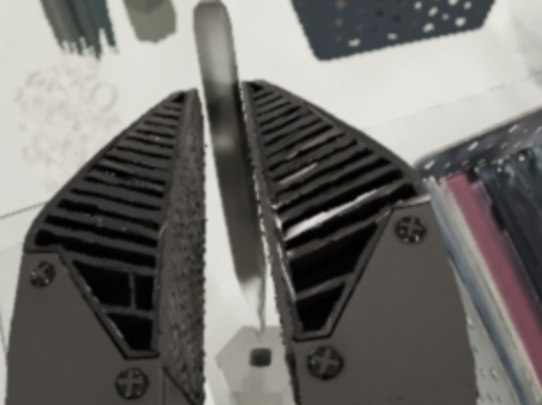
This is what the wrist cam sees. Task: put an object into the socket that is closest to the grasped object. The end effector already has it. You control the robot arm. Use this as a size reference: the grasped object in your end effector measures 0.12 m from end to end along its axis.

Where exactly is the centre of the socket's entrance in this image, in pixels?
(260, 357)
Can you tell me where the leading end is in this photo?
(262, 336)
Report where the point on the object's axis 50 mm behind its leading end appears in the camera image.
(244, 236)
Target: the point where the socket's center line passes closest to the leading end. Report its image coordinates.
(257, 342)
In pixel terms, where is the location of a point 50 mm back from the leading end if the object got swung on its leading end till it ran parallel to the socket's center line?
(241, 234)
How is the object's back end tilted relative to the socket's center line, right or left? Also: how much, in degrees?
Right, 1 degree
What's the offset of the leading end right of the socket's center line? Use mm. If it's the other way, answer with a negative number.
2
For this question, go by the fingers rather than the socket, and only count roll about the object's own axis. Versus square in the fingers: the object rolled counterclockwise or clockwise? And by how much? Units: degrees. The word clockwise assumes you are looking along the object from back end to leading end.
Unclear from this view: probably between 39 degrees clockwise and 10 degrees clockwise. I'd look again from closer, or from another side.
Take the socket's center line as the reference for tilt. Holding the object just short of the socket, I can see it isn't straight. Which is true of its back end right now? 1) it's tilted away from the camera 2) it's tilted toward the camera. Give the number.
2
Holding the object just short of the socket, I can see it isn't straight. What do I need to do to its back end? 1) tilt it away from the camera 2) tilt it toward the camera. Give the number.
1
